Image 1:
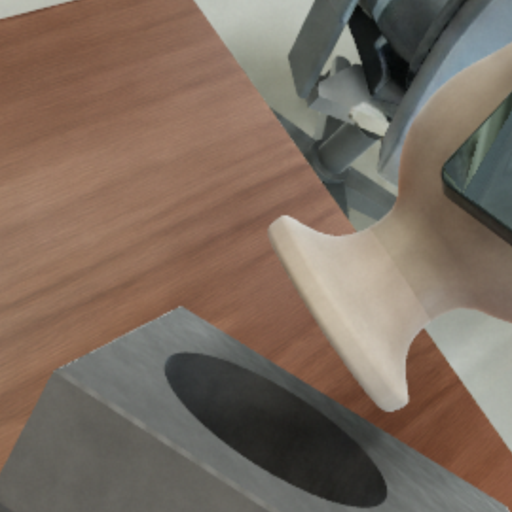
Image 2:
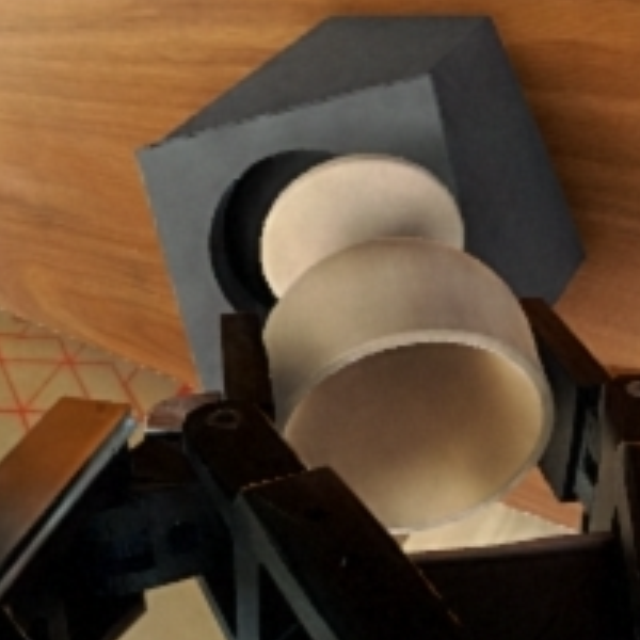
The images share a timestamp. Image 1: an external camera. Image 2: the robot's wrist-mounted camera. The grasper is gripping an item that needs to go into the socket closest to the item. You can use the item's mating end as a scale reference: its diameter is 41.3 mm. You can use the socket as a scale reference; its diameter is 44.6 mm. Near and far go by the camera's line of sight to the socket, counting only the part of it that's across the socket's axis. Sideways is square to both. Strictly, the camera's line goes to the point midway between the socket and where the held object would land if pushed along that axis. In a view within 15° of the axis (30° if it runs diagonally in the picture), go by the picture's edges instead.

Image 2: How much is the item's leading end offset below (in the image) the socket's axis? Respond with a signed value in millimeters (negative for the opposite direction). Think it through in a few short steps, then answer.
Leading end at (361, 239), socket at (306, 248)
Gap along the axis ≈ 17.9 mm
Pushed straight in, it lands at (363, 225)
Its miss has a component of 25.1 px up in the image
Scale that way ≈ 4.41 px/mm
Offset = 25.1 / 4.41 = 5.7 mm
Answer: -5.7
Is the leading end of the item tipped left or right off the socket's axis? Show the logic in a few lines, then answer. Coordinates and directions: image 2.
Leading end at (361, 239)
50 mm back along its center line: (405, 411)
If it were straight, that would be at (354, 297)
The difference has a component of 58.0 px right
At about 6.33 px/mm, that's 58.0 / 6.33 = 9.2 mm
Its back end leans asin(9.2 / 50) = 11° that way, so its leading end points left
Answer: left
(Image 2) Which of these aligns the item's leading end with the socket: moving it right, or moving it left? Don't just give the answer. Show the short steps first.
Leading end at (361, 239), socket at (306, 248)
Gap along the axis ≈ 17.9 mm
Pushed straight in, it lands at (363, 225)
Its miss has a component of 55.5 px right
Scale that way ≈ 4.46 px/mm
Offset = 55.5 / 4.46 = 12.4 mm
Answer: left
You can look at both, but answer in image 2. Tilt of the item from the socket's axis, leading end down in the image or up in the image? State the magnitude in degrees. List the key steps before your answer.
Leading end at (361, 239)
50 mm back along its center line: (405, 411)
If it were straight, that would be at (354, 297)
The difference has a component of 121.2 px down in the image
At about 6.08 px/mm, that's 121.2 / 6.08 = 19.9 mm
Its back end leans asin(19.9 / 50) = 23° that way, so its leading end points up in the image
Answer: up, 23°
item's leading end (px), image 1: (326, 319)
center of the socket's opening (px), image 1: (275, 422)
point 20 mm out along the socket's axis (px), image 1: (337, 328)
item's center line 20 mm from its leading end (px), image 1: (422, 259)
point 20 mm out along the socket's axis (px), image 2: (299, 266)
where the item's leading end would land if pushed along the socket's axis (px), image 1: (276, 397)
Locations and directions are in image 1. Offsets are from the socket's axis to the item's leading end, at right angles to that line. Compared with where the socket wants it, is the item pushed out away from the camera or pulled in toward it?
Pushed out
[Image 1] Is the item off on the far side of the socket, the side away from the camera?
Yes
